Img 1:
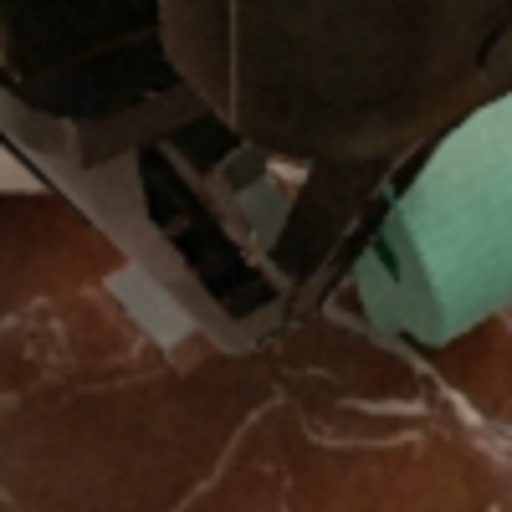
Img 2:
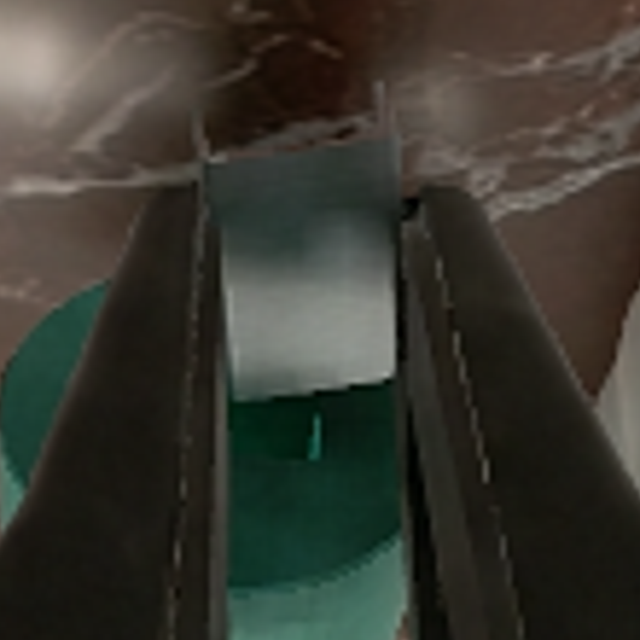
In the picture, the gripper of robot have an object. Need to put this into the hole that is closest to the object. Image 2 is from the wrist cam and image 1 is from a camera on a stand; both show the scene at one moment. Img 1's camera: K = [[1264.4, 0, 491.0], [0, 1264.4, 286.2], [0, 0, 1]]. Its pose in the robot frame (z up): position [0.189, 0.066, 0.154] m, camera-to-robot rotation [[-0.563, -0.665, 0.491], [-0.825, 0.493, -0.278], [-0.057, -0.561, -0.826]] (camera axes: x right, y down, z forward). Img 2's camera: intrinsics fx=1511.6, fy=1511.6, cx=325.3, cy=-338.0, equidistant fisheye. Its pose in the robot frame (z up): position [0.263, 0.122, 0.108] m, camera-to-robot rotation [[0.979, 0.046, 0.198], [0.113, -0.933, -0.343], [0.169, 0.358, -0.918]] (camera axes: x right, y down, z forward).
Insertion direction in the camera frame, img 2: [-0.11, 0.93, 0.34]
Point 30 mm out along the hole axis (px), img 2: (257, 108)
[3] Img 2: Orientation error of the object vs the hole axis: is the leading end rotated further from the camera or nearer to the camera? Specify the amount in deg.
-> 1° further
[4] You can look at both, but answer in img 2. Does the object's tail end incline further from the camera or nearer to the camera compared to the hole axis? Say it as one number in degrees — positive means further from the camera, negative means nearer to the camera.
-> -1
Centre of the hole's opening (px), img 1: (365, 226)
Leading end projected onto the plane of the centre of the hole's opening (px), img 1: (340, 192)
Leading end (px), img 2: (310, 360)
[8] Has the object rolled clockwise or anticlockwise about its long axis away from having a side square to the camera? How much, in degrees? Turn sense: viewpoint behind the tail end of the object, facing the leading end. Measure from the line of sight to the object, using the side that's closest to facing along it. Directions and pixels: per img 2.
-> 8° anticlockwise
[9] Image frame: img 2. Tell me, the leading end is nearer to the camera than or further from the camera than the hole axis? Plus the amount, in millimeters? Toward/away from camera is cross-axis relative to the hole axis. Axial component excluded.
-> 0.8 mm further
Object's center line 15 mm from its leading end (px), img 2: (301, 213)
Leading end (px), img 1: (297, 216)
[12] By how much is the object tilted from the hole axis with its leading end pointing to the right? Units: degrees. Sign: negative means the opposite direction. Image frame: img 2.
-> +9
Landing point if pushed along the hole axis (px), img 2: (301, 413)
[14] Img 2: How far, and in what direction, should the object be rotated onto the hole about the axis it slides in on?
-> 13 degrees clockwise
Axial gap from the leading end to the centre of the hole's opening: 6.2 mm
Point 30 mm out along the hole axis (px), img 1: (144, 350)
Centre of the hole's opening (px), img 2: (222, 411)
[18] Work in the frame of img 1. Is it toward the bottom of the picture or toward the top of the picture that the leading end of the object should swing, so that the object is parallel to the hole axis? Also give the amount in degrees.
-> 8° down
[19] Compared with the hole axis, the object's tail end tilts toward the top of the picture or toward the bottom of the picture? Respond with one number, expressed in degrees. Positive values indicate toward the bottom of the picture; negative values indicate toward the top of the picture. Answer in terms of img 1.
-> +8
